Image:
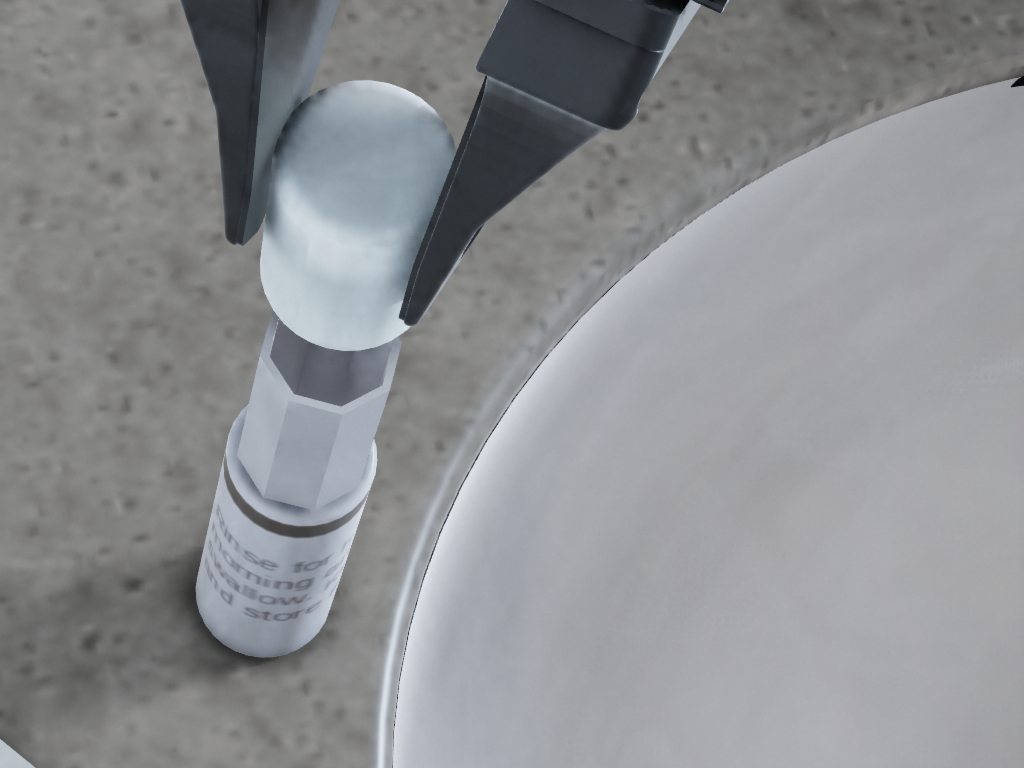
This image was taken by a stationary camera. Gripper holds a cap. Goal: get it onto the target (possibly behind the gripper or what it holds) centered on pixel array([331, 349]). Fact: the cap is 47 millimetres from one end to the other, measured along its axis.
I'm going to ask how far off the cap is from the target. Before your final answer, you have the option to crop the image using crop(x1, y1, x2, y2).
crop(180, 50, 590, 460)
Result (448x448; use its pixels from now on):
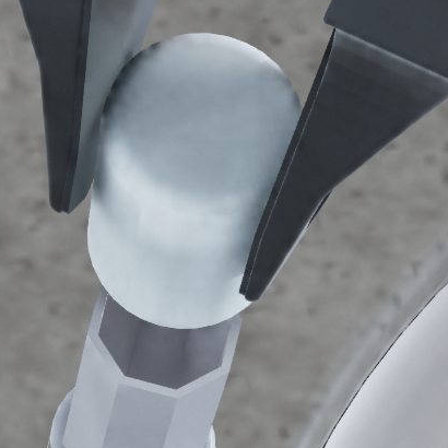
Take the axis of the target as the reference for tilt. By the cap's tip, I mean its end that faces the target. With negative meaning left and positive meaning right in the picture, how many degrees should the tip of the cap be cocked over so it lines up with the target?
-2°
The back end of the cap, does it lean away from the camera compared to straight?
No
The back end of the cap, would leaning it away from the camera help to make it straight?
Yes
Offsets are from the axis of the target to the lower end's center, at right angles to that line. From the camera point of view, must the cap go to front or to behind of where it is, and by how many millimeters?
To front, 12 mm
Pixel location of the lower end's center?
[181, 245]
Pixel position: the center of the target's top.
[165, 326]
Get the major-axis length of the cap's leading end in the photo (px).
186
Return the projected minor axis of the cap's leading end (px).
169
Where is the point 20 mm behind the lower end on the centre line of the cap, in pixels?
[191, 194]
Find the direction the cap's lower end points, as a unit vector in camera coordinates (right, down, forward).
[-0.12, 0.36, 0.93]
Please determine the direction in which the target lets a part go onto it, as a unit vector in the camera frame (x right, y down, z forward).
[-0.17, 0.41, 0.90]
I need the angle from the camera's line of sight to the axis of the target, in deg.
26
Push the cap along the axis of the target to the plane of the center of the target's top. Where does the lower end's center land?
[178, 257]
